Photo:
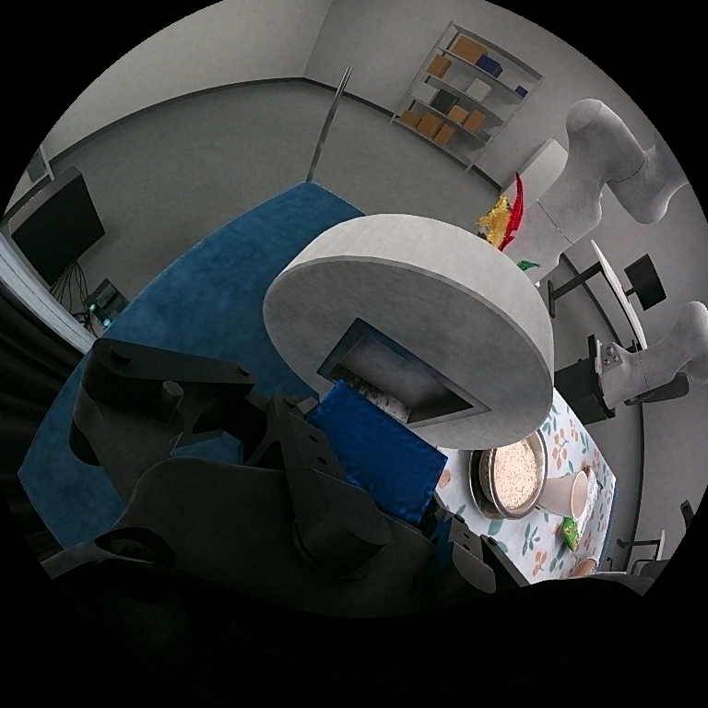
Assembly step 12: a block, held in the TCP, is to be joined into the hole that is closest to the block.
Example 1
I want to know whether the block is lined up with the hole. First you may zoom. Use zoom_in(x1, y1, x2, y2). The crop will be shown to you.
zoom_in(260, 280, 540, 560)
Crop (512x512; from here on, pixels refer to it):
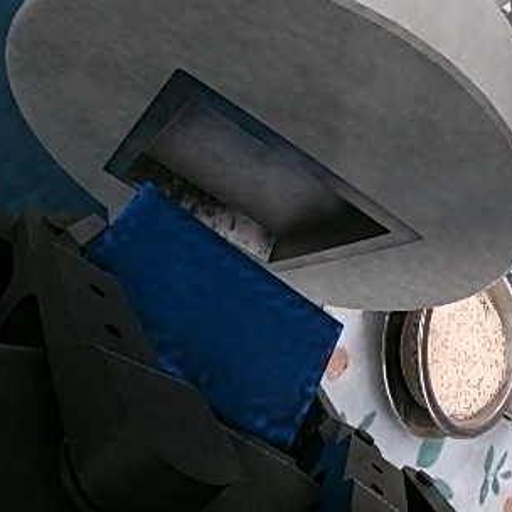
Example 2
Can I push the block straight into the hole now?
No. Swing the block's back end 6 degrees right and 10 degrees away from the camera, pivoting on its leading end. Roll it 6 degrees clockwise, as seen from its back end. Move the block 10.0 mm toward the camera. Then push it straight in.
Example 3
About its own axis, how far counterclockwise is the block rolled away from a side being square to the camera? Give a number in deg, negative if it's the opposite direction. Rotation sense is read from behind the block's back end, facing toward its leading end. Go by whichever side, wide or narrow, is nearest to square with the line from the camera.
-12
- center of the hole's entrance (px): [241, 201]
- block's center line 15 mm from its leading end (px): [177, 329]
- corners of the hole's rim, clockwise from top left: [192, 96], [392, 232], [269, 263], [121, 173]
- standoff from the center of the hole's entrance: 27.0 mm
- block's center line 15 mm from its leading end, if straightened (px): [181, 333]
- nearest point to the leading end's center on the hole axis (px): [204, 281]
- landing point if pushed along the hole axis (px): [236, 213]
